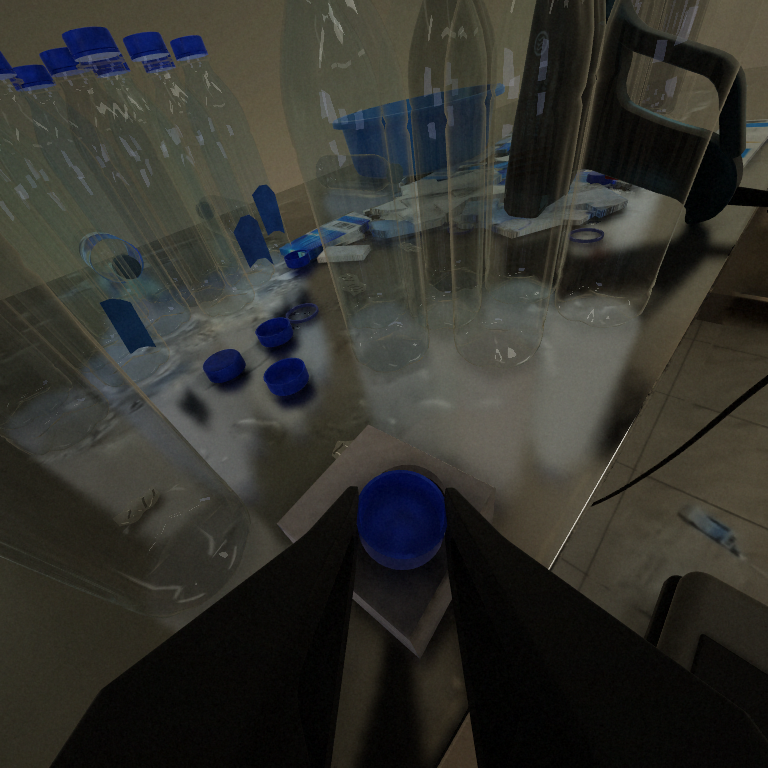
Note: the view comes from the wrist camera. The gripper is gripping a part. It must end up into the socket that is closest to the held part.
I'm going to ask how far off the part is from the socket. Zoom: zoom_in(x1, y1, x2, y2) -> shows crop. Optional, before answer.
zoom_in(260, 410, 560, 710)
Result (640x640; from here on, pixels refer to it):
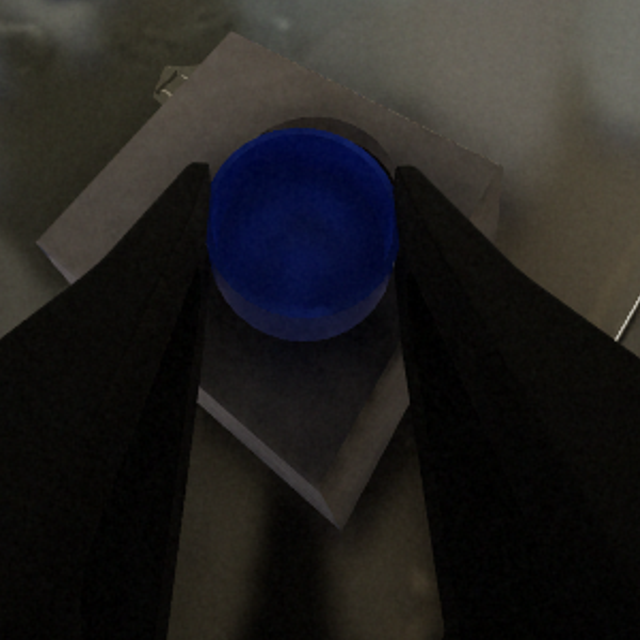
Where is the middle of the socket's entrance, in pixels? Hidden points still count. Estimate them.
[309, 192]
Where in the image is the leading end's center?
[300, 246]
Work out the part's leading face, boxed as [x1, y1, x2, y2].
[210, 164, 392, 344]
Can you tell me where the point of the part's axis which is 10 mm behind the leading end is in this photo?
[301, 216]
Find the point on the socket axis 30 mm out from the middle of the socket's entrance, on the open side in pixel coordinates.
[284, 95]
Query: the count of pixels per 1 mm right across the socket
5.5
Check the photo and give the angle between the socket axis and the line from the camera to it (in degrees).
29
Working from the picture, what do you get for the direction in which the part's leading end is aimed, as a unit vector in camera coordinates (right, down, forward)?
[0.02, 0.73, 0.68]
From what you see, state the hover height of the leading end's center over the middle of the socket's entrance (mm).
7.7
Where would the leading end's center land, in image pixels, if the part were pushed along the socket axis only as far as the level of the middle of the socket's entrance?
[307, 266]
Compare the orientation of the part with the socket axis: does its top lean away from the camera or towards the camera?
towards
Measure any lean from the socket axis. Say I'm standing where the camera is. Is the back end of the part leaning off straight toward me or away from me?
Toward
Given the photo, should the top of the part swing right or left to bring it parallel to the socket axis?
left
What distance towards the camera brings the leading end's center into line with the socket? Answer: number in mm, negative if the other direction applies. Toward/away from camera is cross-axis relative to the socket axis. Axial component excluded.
-12.6
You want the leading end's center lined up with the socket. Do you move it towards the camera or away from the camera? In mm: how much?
12.6 mm away
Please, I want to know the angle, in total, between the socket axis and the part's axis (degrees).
9
